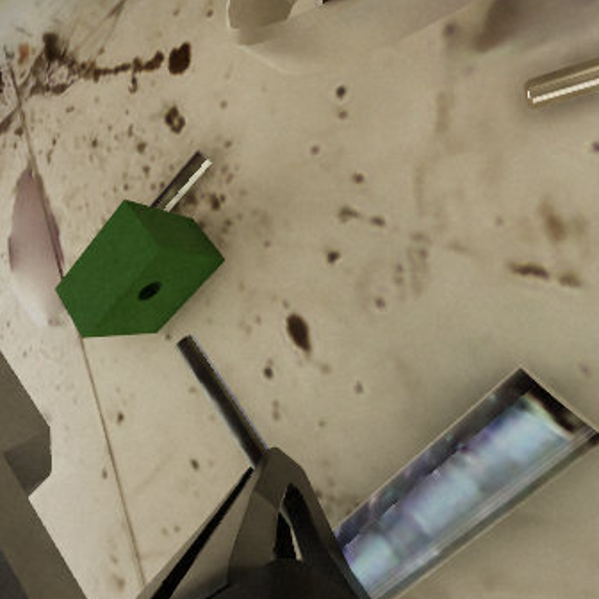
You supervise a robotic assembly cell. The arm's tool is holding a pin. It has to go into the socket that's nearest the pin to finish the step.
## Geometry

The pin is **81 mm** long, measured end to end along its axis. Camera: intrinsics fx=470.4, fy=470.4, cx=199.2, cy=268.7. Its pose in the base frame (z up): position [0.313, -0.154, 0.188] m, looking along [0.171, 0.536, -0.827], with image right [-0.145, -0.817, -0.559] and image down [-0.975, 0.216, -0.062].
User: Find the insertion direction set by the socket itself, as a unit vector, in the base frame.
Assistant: [0.86, 0.52, 0.00]
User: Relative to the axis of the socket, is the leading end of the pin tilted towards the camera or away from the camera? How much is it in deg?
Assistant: Towards, 0.6°
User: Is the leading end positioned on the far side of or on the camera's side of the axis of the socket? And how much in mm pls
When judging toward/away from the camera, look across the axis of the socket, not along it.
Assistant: 0 mm
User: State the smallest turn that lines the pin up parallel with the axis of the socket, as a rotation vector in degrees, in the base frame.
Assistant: [0, 0, 1]
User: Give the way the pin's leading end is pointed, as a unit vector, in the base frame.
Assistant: [0.86, 0.50, 0.00]
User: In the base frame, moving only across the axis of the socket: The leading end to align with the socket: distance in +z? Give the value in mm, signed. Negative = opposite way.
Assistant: +1
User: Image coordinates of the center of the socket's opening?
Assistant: (149, 291)
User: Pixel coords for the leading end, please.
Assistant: (184, 341)
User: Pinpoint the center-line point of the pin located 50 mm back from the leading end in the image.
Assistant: (257, 453)
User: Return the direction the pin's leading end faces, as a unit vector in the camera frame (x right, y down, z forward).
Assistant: [-0.54, -0.73, 0.42]
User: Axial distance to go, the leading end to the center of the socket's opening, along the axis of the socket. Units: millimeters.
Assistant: 27 mm
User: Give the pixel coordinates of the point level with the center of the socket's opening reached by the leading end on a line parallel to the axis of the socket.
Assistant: (150, 291)
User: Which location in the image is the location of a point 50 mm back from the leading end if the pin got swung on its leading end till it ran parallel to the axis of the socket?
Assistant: (258, 452)
